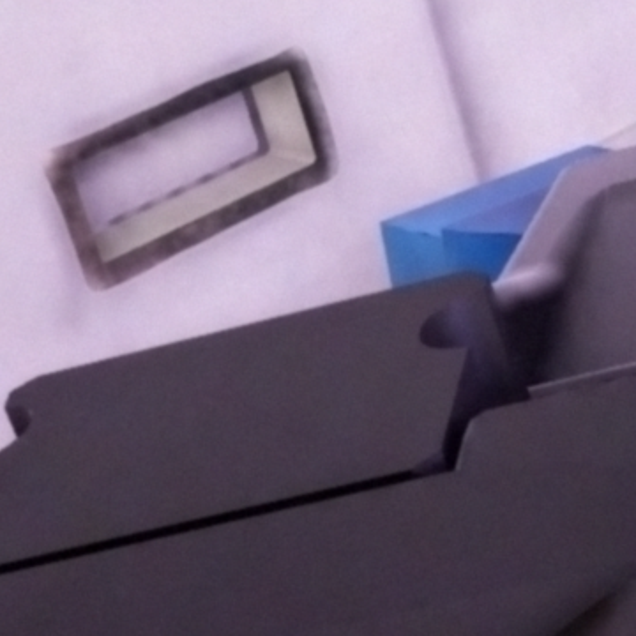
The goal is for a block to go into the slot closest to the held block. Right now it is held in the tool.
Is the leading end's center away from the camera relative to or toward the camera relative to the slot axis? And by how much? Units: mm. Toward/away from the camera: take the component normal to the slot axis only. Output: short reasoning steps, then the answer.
Leading end at (495,226), slot at (201,164)
Gap along the axis ≈ 26.9 mm
Pushed straight in, it lands at (304,182)
Its miss has a component of 104.6 px away from the camera
Scale that way ≈ 11.05 px/mm
Offset = 104.6 / 11.05 = 9.5 mm
=> Away, 9.5 mm
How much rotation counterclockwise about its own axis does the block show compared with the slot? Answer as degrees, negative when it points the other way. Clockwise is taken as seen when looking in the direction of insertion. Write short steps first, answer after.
Across its leading end, its midline runs from (487,181) to (503,270)
Matched to the slot, that would run from (483,183) to (507,268)
So it's rolled about 7° clockwise
=> -7
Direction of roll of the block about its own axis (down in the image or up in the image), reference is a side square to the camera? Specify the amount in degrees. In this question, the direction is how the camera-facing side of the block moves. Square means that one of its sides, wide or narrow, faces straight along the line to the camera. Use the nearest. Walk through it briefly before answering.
Across its leading end, its midline runs from (487,181) to (503,270)
Square to the camera, that would run from (506,180) to (484,272)
So it's rolled about 29° down in the image
=> Down, 29 degrees
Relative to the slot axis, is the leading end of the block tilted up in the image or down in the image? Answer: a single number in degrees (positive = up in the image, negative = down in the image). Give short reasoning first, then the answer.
Leading end at (495,226)
10 mm back along its center line: (583,247)
If it were straight, that would be at (582,246)
The difference has a component of 1.1 px down in the image
At about 15.23 px/mm, that's 1.1 / 15.23 = 0.1 mm
Its rear end leans asin(0.1 / 10) = 1° that way, so its leading end points up in the image
=> 1
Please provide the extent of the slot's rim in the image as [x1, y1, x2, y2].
[67, 65, 322, 268]
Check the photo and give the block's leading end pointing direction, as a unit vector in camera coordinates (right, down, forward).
[-0.61, -0.05, 0.79]
